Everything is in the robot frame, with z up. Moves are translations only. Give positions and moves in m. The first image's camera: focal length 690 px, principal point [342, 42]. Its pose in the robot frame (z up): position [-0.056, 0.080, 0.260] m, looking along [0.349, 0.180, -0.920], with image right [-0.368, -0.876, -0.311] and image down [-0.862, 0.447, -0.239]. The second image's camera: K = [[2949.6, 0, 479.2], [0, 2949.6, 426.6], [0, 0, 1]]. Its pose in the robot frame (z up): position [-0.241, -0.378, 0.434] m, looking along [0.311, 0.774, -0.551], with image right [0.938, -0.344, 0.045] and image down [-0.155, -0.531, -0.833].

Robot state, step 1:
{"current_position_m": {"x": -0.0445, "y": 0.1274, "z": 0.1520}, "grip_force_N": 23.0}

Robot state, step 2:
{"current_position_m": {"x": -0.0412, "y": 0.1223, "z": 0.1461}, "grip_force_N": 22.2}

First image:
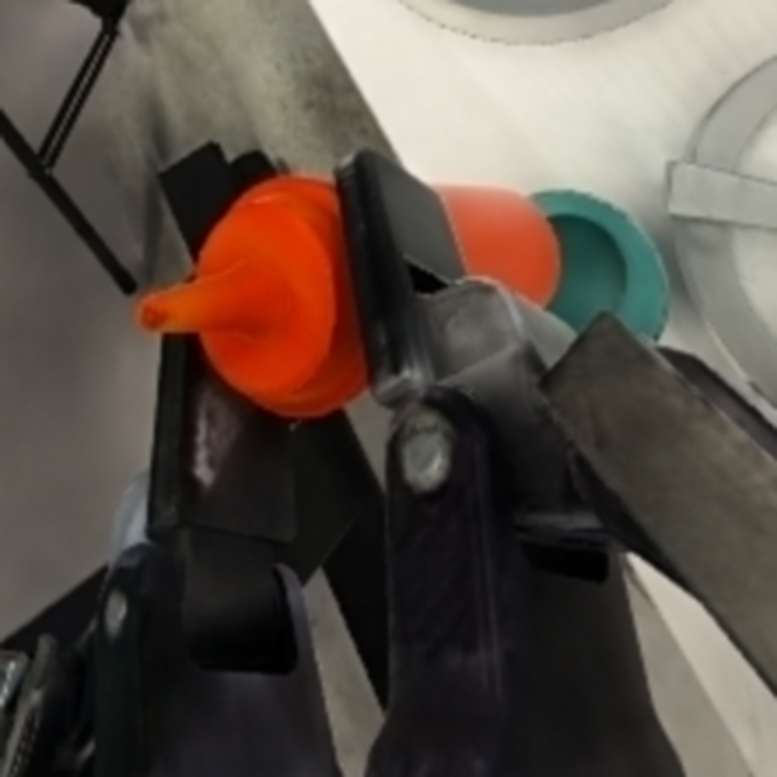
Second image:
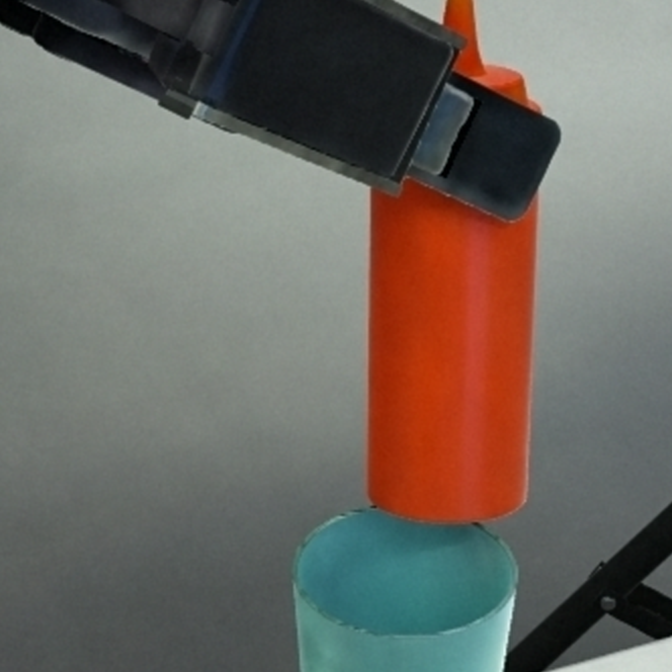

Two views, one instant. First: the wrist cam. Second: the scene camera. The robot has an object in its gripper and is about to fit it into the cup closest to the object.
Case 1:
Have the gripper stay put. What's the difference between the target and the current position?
{"x": 0.0000, "y": 0.0000, "z": 0.0000}
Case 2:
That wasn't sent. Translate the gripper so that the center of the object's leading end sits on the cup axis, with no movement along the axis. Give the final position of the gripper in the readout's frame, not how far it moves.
{"x": -0.0547, "y": 0.1095, "z": 0.1461}
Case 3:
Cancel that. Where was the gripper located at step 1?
{"x": -0.0445, "y": 0.1274, "z": 0.1520}
